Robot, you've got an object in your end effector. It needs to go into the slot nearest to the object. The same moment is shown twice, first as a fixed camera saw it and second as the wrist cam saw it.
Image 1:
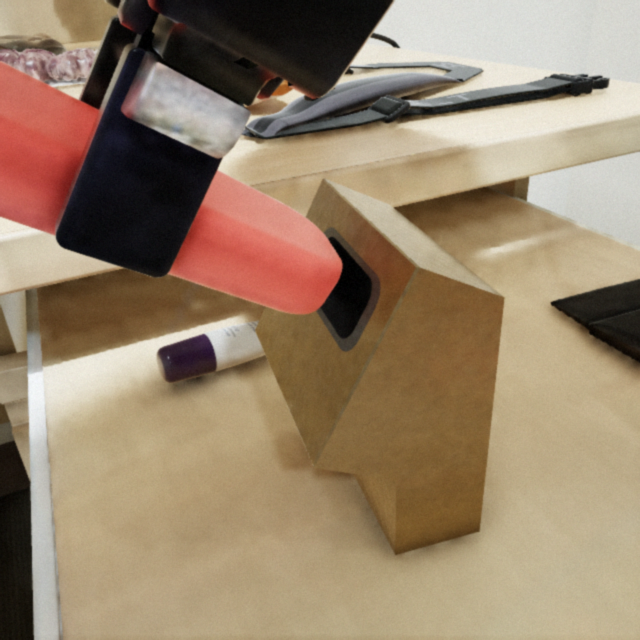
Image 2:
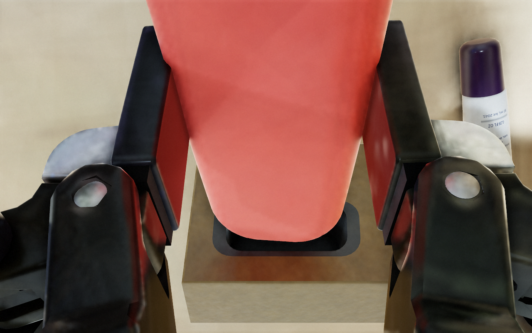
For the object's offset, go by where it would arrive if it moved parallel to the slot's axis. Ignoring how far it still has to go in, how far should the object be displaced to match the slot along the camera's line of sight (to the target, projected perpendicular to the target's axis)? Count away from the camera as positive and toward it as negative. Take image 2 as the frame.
+3.4 mm
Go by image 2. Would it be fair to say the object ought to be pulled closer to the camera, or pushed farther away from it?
pushed
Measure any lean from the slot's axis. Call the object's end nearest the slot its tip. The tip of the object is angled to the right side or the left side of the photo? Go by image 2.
It is angled to the right side.
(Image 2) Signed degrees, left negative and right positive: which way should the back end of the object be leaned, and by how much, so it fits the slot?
+2.7°
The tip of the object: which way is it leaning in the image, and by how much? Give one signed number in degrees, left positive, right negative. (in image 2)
-2.7°
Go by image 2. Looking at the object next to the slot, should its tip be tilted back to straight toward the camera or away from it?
Its tip should be tilted back toward the camera.
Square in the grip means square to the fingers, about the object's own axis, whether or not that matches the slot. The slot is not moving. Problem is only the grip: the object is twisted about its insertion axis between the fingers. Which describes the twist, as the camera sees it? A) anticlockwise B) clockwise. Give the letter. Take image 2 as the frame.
B
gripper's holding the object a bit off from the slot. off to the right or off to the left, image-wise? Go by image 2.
to the left
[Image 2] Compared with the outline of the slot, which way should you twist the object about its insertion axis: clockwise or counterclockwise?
Twist it counterclockwise.
